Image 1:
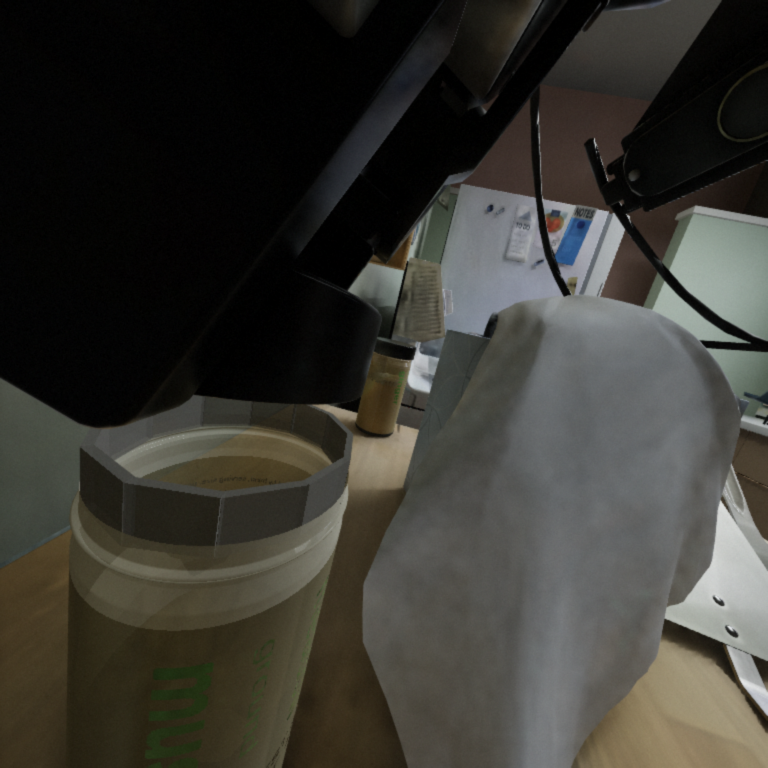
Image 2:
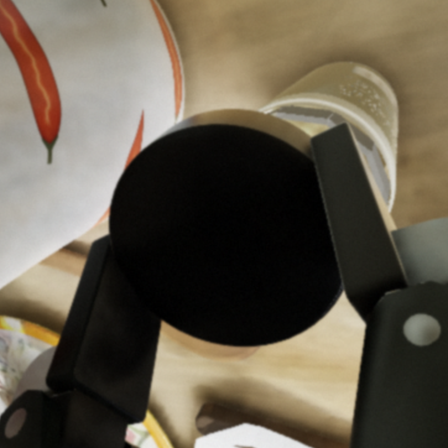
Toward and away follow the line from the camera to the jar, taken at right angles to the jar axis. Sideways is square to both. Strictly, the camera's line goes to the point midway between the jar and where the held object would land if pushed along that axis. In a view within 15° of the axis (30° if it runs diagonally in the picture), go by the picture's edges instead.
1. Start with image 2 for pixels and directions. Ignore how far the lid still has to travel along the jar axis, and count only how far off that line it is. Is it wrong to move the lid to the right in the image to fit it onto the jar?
No
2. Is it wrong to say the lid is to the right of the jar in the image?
Yes
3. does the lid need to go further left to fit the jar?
no
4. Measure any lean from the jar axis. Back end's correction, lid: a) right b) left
b
